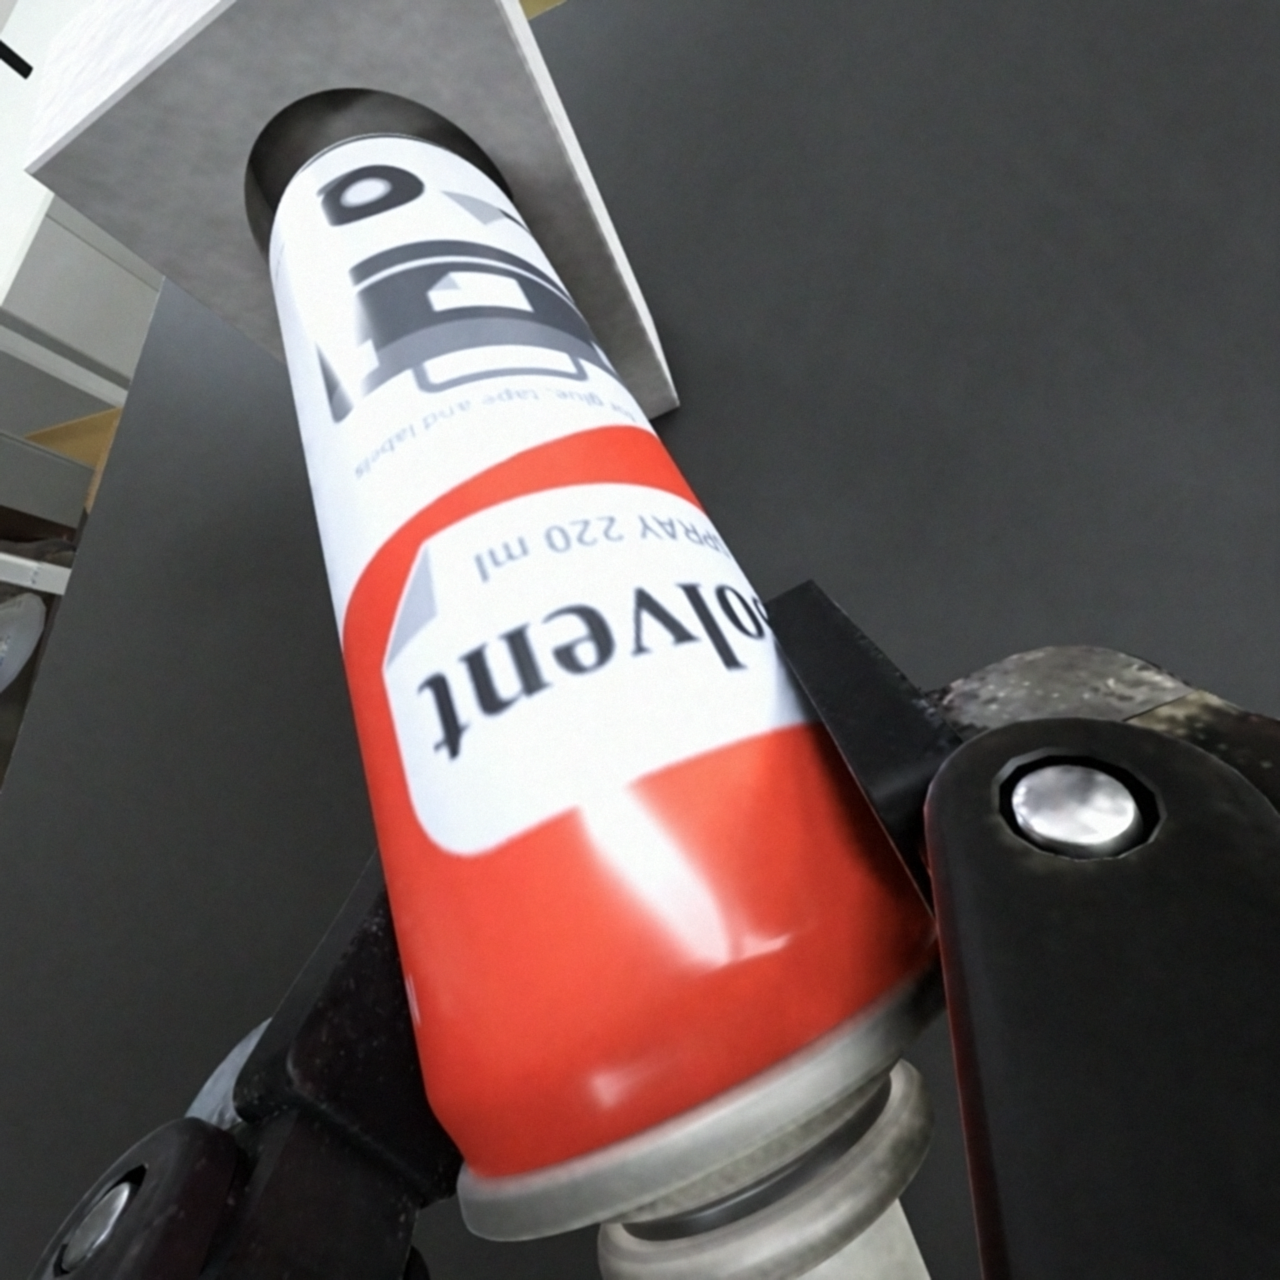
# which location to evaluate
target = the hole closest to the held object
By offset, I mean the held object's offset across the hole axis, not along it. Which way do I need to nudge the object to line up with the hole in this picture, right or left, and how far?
Left, 2 mm
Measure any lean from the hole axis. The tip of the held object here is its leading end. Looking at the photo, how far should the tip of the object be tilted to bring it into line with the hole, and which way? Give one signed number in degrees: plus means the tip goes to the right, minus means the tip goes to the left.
8°
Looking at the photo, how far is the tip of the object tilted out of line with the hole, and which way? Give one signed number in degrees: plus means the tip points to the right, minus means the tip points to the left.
-8°
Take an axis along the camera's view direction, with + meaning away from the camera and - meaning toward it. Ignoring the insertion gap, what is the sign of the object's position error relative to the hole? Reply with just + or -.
+
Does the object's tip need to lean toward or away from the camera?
It needs to lean toward the camera.
